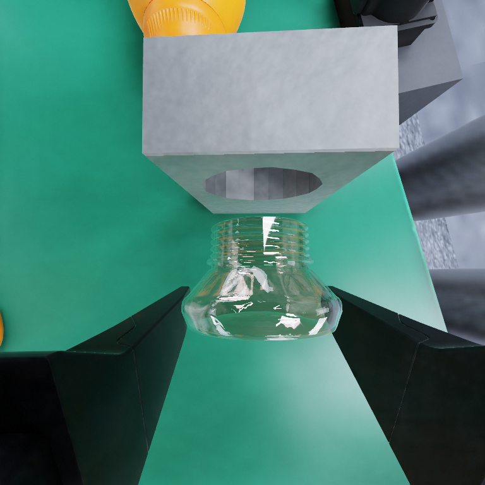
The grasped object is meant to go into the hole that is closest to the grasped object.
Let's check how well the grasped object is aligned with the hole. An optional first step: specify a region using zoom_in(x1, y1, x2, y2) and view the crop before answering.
zoom_in(110, 120, 370, 380)
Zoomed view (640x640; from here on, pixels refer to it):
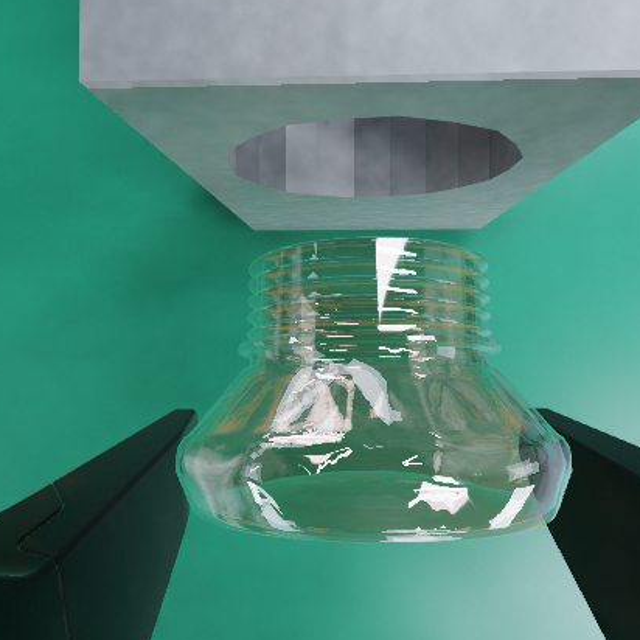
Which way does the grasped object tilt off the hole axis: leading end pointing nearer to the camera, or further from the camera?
further
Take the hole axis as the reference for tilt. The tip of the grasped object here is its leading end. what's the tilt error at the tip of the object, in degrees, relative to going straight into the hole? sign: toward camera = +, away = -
-10°
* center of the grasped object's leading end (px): (366, 269)
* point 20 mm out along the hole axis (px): (371, 269)
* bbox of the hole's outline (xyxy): [227, 115, 520, 197]
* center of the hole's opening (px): (371, 167)
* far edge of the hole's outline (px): (370, 197)
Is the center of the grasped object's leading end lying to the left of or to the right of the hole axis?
left
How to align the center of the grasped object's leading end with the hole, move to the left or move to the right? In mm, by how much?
right, 0.8 mm
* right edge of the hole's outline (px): (518, 164)
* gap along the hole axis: 20.5 mm
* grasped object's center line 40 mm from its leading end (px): (369, 492)
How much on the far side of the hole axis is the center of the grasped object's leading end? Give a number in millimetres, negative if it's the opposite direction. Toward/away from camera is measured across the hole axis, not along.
-3.9
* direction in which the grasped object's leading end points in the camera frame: [0.00, -0.98, 0.20]
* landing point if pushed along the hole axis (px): (366, 161)
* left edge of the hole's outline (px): (229, 170)
